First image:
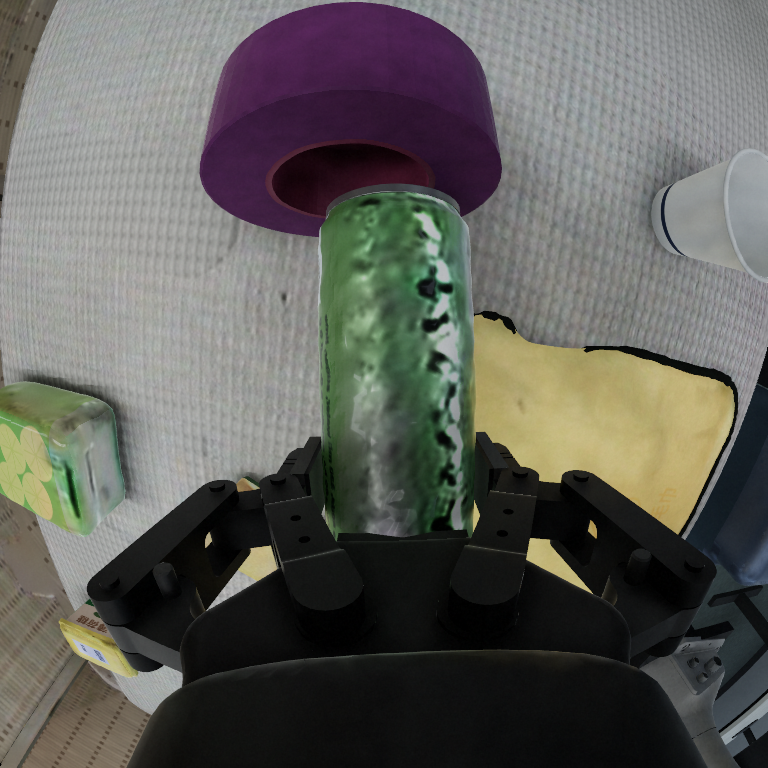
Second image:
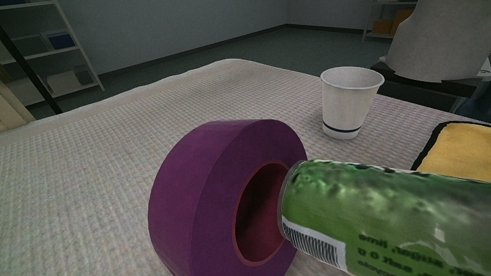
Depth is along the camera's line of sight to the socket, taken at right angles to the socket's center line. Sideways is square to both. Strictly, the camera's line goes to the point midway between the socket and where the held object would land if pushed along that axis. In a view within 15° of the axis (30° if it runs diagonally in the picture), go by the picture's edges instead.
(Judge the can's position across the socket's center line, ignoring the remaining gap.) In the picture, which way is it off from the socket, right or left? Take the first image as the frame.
right

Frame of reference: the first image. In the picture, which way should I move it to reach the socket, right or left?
left

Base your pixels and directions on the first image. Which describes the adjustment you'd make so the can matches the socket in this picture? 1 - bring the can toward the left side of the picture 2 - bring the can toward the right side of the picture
1
